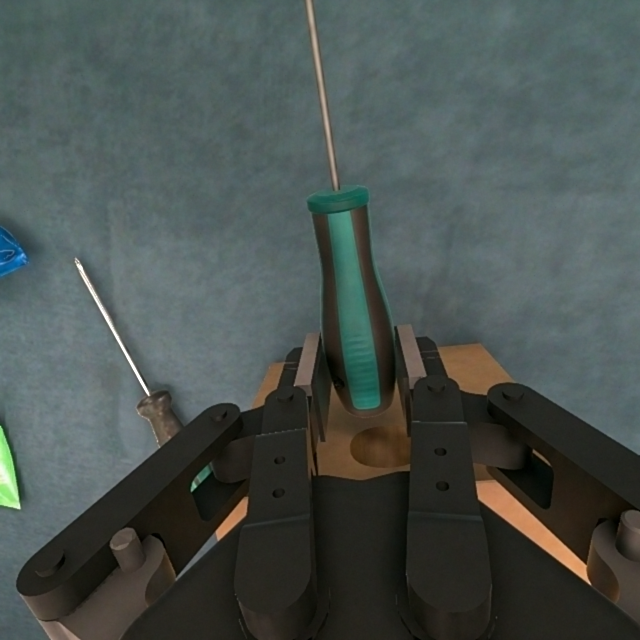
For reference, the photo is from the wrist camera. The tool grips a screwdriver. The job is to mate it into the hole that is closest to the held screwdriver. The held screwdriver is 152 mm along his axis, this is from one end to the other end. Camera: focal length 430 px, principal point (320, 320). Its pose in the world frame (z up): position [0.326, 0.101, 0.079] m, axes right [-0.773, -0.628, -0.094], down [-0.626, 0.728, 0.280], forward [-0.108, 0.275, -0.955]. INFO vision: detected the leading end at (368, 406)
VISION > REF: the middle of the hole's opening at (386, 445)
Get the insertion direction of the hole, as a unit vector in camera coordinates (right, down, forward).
[0.13, 0.96, 0.27]
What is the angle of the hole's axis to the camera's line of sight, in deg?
58 deg
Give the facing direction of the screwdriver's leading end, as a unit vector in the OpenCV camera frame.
[0.17, 0.88, 0.45]
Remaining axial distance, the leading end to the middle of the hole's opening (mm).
17.9 mm
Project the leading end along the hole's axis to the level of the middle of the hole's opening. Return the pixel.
(372, 447)
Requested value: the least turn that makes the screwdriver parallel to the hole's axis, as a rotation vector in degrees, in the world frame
[8, 8, -1]
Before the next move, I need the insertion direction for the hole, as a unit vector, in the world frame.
[-0.72, 0.69, 0.00]
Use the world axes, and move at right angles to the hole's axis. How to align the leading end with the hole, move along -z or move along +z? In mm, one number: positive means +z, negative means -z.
-0.8
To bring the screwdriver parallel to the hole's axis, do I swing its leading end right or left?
Left
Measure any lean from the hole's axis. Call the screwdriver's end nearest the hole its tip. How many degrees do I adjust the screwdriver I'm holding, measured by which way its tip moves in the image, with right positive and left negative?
-2°
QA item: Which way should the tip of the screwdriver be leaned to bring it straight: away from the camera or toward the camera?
The tip should be leaned 11° toward the camera.
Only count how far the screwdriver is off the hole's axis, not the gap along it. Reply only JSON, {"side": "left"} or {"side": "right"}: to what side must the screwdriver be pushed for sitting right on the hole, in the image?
{"side": "right"}
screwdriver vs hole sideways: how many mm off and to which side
5.6 mm, left
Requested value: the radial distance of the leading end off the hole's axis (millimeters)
5.6 mm
